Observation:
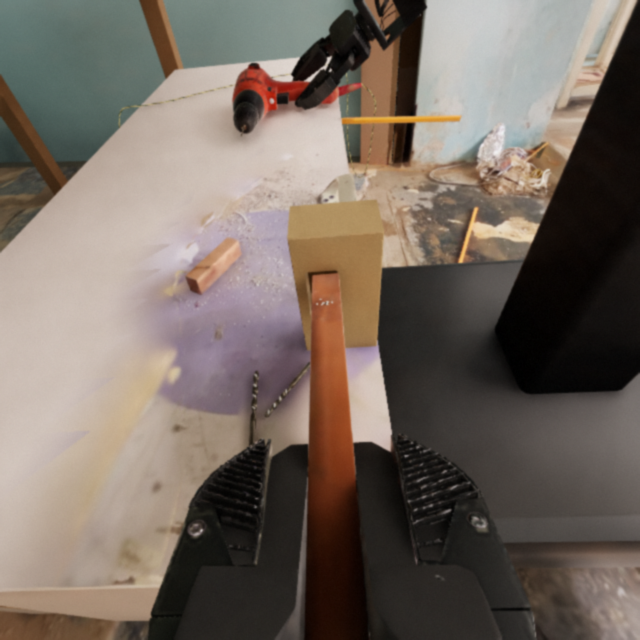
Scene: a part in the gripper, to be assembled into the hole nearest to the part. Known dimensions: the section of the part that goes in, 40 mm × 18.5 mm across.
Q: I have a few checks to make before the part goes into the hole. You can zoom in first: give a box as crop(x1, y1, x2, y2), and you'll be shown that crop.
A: crop(130, 210, 450, 530)
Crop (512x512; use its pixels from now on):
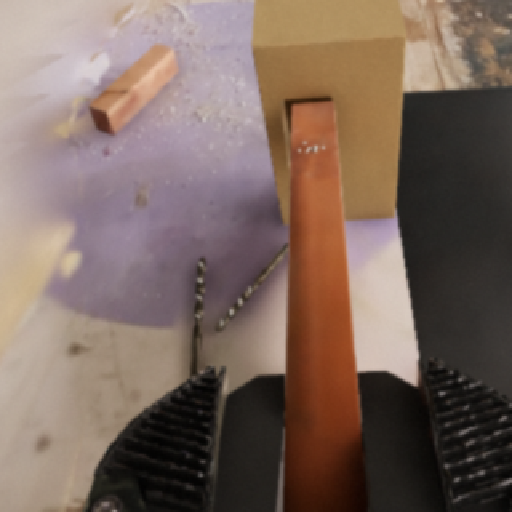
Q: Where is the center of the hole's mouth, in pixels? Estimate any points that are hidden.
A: [309, 135]
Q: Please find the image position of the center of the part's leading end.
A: [316, 140]
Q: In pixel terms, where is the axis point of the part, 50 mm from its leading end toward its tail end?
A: [319, 217]
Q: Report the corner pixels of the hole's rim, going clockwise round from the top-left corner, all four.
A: [279, 100], [332, 96], [336, 166], [289, 169]
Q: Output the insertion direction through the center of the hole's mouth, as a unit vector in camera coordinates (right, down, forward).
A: [-0.02, -0.74, 0.67]
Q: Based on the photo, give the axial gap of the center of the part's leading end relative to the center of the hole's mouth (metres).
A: 0.006 m
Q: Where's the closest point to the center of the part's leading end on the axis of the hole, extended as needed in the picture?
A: [309, 143]
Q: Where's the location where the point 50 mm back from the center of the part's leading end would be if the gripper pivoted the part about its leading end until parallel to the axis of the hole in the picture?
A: [320, 229]
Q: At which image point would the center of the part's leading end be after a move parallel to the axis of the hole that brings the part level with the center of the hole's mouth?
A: [315, 131]
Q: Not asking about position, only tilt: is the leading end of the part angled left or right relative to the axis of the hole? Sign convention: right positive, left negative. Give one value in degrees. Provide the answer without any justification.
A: 0
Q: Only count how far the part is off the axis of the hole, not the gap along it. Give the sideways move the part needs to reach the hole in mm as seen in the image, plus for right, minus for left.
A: -3 mm
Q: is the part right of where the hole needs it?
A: yes
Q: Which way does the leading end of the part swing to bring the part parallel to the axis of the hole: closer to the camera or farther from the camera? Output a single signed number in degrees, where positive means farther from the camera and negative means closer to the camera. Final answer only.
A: -8
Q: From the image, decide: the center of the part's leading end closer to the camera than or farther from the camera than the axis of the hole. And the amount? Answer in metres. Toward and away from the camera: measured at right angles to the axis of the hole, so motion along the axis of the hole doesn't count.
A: closer, 0.002 m
